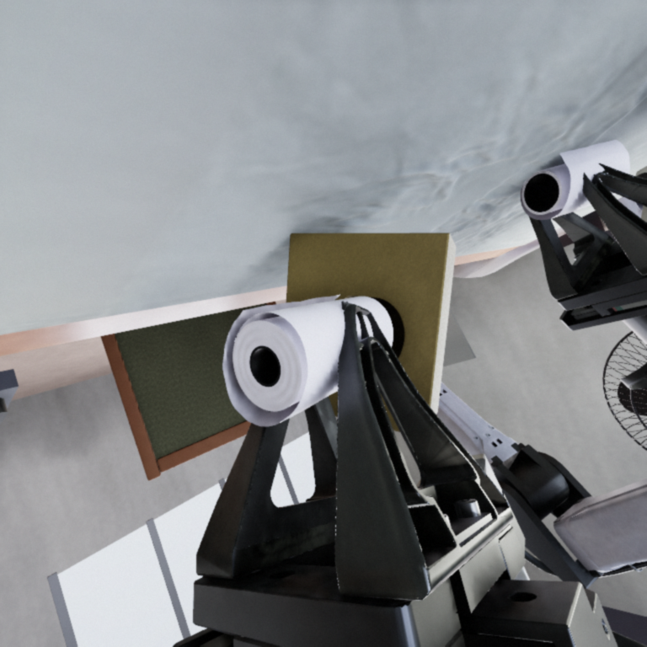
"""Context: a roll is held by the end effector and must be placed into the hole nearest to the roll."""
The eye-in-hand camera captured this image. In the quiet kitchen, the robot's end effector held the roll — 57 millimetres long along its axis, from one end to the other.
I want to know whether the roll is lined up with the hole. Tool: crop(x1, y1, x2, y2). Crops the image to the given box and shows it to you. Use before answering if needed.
crop(270, 210, 490, 430)
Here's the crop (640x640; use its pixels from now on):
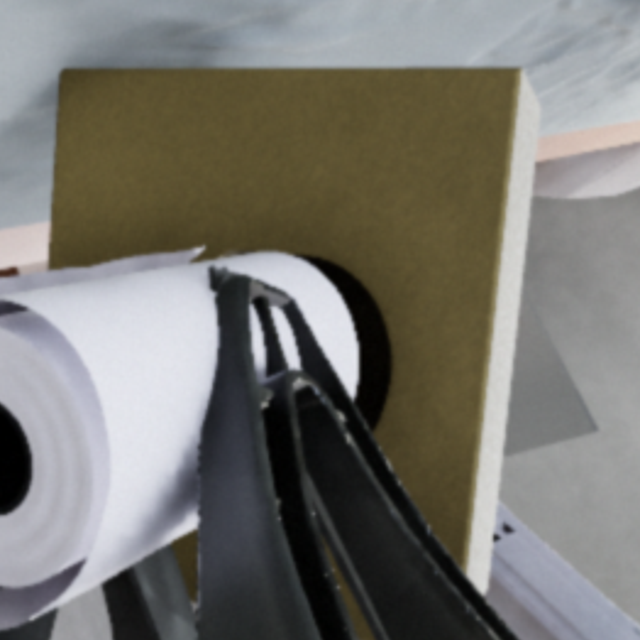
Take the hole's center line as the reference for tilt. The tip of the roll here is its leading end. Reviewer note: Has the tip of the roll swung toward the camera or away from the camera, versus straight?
The tip has swung 9.8° toward the camera.
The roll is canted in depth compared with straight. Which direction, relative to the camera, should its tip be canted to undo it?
Away from the camera
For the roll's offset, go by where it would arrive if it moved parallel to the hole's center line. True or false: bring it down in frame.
True
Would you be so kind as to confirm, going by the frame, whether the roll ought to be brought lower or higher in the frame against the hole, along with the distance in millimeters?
Lower, 2.1 mm
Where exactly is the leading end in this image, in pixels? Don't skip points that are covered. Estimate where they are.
(244, 369)
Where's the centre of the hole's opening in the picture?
(266, 377)
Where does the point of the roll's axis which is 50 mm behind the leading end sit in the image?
(18, 450)
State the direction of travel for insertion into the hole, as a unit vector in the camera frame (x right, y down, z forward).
[0.42, -0.06, 0.90]
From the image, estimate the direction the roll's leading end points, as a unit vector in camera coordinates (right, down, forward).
[0.55, -0.14, 0.82]
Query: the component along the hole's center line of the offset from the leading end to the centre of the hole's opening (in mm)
7.2 mm
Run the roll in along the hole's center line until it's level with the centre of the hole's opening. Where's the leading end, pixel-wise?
(260, 365)
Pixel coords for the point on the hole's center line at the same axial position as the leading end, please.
(251, 382)
